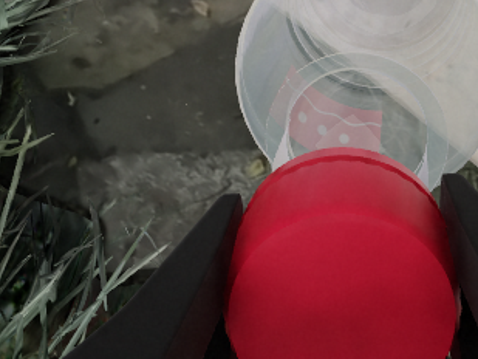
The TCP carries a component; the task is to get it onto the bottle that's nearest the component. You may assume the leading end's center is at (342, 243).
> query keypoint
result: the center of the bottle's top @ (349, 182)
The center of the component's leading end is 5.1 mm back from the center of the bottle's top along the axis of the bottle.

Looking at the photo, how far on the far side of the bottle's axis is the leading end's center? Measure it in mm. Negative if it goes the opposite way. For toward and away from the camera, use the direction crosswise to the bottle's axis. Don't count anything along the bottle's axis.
7.6

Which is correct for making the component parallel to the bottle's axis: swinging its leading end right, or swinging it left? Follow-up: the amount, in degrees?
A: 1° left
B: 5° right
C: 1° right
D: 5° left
B

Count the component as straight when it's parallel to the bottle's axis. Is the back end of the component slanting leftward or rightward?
It slants rightward.

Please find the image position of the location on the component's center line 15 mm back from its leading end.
(342, 305)

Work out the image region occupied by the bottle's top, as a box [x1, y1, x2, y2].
[271, 108, 428, 253]

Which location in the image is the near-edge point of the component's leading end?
(357, 147)

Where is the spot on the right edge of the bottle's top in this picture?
(428, 196)

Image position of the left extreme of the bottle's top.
(270, 169)

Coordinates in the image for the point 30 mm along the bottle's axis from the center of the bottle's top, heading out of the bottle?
(329, 302)

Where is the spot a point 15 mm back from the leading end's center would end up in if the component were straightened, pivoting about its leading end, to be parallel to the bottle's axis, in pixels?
(333, 305)

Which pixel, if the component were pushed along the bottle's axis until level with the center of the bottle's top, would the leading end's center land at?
(345, 226)
